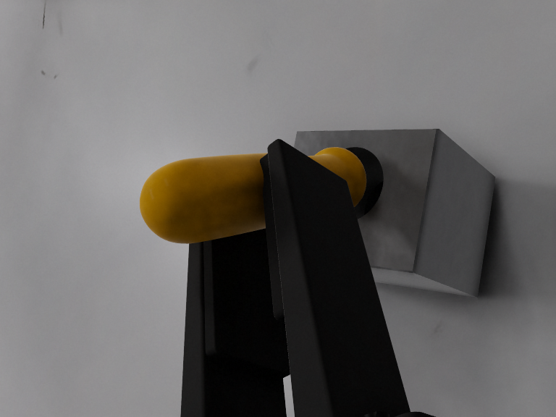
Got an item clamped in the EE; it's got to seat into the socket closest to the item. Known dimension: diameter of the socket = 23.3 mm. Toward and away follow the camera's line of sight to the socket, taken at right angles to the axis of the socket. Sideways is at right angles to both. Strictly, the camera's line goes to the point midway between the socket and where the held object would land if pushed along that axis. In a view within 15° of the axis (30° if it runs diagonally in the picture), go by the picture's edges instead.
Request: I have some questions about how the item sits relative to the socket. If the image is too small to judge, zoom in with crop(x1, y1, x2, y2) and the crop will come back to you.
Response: crop(150, 20, 430, 300)
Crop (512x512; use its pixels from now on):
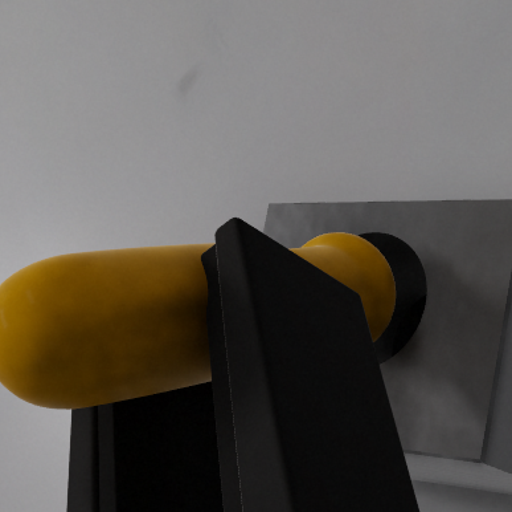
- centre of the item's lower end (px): (344, 292)
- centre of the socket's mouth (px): (362, 300)
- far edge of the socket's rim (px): (312, 273)
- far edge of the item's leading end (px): (295, 270)
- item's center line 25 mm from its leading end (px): (262, 304)
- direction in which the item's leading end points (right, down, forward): [0.55, -0.10, 0.83]
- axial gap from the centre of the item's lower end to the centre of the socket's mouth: 5 mm
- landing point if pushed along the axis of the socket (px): (361, 301)
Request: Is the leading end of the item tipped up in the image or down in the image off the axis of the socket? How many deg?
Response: 16° up
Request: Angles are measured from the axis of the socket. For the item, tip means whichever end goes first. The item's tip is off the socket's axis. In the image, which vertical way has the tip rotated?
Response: Up
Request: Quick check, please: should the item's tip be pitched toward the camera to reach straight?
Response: Yes
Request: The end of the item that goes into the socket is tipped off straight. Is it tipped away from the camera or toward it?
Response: away
